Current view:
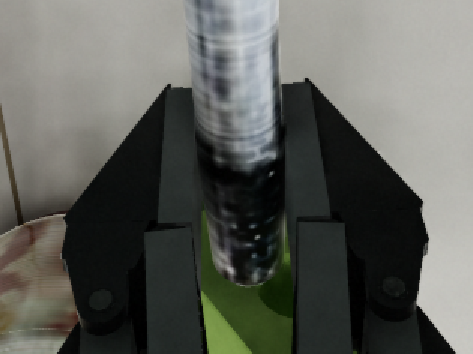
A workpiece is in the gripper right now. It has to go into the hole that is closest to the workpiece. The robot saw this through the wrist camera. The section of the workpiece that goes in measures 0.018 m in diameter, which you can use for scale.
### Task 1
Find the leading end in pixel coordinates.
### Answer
[249, 263]
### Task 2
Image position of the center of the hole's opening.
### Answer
[294, 285]
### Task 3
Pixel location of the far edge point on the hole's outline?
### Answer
[298, 254]
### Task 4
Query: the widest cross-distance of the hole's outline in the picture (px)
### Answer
79 px
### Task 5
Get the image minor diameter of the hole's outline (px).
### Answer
63 px
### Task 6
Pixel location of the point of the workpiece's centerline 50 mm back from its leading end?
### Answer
[237, 97]
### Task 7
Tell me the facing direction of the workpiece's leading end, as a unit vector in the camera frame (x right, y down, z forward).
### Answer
[0.05, 0.84, 0.55]
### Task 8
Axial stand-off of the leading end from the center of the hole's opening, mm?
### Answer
9.4 mm
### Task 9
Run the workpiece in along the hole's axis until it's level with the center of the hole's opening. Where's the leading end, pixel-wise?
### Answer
[245, 289]
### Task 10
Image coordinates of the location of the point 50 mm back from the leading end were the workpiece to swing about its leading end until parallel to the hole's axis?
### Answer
[275, 95]
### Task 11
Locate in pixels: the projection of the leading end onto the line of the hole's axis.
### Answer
[299, 259]
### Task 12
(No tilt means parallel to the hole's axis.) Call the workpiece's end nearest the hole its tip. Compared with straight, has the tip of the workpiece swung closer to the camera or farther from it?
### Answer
farther
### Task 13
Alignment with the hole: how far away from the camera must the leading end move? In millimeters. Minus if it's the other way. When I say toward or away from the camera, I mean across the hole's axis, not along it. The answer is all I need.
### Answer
+4.2
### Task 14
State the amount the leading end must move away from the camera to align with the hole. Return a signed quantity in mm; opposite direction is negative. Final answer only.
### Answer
+4.2
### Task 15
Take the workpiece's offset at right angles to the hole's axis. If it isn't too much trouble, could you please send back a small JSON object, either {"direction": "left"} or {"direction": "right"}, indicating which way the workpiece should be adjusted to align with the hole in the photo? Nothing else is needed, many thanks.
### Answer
{"direction": "right"}
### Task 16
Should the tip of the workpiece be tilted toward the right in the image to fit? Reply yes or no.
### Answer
no
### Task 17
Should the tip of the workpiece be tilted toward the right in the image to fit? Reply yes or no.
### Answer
no
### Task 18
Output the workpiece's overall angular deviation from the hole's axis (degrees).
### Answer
9 deg
